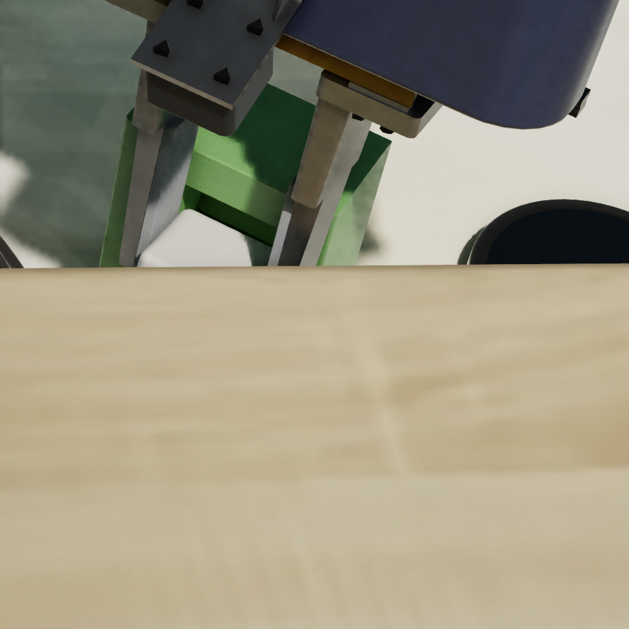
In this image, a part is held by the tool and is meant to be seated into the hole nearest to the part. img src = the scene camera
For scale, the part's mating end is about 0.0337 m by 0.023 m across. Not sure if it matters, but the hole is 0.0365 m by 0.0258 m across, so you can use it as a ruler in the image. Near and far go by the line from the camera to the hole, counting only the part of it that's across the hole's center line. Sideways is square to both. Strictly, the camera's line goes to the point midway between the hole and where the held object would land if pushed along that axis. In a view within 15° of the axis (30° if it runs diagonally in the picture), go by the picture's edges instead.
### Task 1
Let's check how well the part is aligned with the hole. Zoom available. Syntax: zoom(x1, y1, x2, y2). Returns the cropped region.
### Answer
zoom(160, 130, 420, 390)
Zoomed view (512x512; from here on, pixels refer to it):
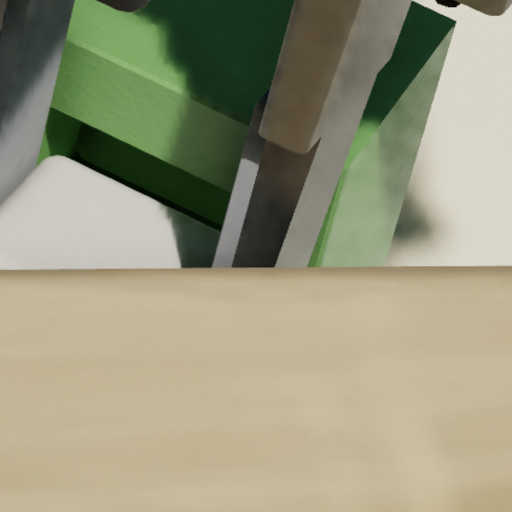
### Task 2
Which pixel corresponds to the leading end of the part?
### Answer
x=135, y=255
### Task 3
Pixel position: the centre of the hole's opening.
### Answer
x=136, y=220
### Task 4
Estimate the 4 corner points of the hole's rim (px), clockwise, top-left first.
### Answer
x=39, y=101, x=265, y=209, x=231, y=336, x=11, y=230
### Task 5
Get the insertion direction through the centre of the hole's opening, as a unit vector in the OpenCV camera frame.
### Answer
[0.42, -0.58, 0.70]
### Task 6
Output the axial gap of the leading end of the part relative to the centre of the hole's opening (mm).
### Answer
4
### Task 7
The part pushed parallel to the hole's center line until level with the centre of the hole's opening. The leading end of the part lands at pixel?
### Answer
x=146, y=241
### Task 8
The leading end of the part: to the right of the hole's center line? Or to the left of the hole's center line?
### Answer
right
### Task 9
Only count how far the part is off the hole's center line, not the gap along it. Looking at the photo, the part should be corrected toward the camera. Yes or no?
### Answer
Yes
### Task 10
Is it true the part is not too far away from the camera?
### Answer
No
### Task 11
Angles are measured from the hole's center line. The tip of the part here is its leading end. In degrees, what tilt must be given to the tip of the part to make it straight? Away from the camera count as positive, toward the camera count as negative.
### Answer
-6°
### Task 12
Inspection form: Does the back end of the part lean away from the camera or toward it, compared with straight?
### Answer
The back end leans 6° toward the camera.
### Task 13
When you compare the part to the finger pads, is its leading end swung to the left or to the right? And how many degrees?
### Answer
2 deg left
